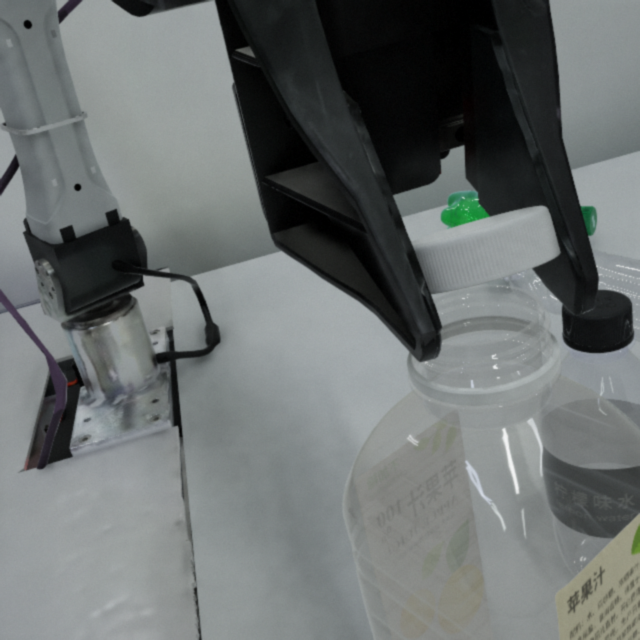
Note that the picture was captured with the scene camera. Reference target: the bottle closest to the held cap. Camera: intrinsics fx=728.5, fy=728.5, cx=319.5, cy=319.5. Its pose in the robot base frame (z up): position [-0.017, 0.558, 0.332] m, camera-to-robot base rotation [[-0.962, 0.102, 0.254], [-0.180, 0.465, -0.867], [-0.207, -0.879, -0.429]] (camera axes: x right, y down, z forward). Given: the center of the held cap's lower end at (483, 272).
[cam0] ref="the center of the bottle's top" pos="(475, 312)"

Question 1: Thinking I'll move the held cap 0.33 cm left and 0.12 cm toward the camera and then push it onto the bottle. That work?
No. Swing the held cap's back end 8° right and 17° toward the camera, pivoting on its bottom. Then make that move, and slide it straight on.

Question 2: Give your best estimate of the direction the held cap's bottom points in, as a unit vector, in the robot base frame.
[-0.15, 0.28, -0.95]

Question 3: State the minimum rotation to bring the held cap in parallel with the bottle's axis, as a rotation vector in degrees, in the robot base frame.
[-16, -9, 0]

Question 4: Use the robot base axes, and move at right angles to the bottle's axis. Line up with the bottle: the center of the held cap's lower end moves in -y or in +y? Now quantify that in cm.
+y, 0.14 cm

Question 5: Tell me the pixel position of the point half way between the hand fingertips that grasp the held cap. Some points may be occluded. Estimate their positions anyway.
(512, 293)

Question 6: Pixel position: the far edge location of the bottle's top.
(472, 285)

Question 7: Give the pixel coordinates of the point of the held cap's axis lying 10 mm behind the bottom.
(473, 235)

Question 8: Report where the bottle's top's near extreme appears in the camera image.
(479, 345)

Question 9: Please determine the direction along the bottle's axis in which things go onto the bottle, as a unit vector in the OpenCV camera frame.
[0.21, 0.88, 0.43]

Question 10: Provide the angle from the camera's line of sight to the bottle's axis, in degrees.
63°

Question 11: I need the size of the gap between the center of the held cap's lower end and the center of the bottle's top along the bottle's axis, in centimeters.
1.07 cm

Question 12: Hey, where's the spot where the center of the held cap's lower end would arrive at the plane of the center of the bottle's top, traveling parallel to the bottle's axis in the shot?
(488, 309)

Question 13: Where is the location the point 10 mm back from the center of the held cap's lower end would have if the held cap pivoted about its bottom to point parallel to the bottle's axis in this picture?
(479, 236)
